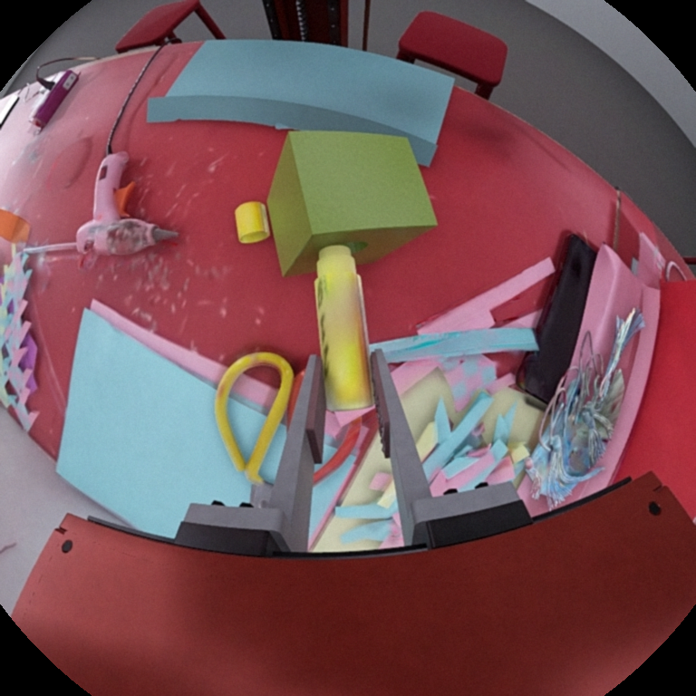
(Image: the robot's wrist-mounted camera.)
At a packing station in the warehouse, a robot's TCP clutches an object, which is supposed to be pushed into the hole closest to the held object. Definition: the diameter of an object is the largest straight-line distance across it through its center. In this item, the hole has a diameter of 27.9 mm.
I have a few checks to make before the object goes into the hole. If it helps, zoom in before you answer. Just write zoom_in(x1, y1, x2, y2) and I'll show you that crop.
zoom_in(250, 230, 460, 440)
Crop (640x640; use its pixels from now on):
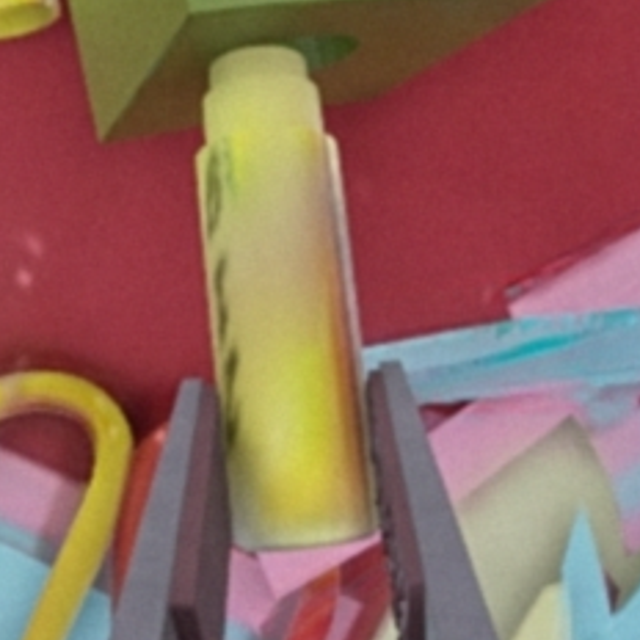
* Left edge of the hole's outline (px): x=214, y=78
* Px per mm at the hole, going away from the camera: 1.3
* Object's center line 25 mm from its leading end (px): x=271, y=200
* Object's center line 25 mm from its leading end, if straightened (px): x=290, y=203
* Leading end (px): x=257, y=68

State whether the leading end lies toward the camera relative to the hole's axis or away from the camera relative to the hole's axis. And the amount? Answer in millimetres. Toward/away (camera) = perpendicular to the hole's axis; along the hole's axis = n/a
8.7 mm toward

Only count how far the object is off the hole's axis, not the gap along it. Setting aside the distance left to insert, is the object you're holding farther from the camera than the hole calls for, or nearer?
Nearer
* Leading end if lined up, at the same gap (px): x=290, y=71
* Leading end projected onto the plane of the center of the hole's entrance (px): x=254, y=56
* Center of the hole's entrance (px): x=287, y=60
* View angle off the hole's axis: 76 degrees
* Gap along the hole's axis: 2.3 mm
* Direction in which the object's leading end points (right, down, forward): [-0.11, -0.99, 0.13]

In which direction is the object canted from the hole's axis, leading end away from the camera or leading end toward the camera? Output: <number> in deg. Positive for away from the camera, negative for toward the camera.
12

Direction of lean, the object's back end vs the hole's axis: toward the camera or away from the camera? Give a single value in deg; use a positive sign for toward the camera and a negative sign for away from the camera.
12
